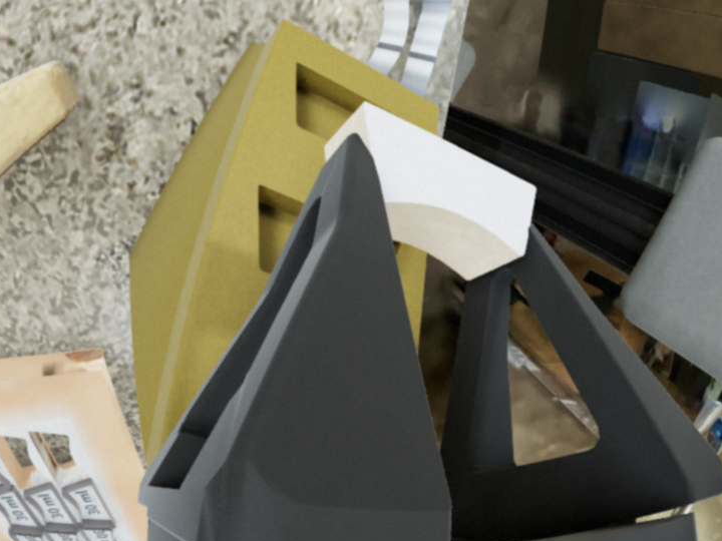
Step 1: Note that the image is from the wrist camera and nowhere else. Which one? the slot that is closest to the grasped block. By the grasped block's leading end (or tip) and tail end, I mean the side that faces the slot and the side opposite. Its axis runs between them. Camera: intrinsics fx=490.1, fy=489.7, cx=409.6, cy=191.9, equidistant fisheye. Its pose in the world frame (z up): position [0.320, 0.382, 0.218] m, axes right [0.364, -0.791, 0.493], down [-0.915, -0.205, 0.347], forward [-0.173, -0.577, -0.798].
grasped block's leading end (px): (410, 220)
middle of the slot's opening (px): (327, 252)
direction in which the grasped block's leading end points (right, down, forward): [-0.56, 0.42, 0.71]
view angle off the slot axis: 32.6 degrees
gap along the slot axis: 43 mm
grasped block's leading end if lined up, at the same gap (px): (415, 206)
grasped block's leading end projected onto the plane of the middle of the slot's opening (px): (322, 263)
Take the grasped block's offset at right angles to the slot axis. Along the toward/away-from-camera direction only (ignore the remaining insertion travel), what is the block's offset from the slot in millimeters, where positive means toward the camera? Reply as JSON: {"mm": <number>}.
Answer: {"mm": 3}
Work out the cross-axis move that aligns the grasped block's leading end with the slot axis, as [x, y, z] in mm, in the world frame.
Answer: [2.8, -1.6, -2.5]
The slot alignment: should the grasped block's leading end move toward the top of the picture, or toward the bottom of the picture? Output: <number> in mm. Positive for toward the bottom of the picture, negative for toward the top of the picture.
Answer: -2
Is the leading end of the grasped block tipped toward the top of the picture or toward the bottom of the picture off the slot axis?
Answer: down
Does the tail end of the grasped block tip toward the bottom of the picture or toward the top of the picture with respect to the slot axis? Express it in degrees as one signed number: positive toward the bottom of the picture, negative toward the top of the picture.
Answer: -5.1
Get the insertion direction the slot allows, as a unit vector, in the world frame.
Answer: [-0.66, 0.00, -0.75]
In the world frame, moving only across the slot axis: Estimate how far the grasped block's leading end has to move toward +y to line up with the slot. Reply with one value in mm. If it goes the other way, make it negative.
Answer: -2
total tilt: 5.1 degrees
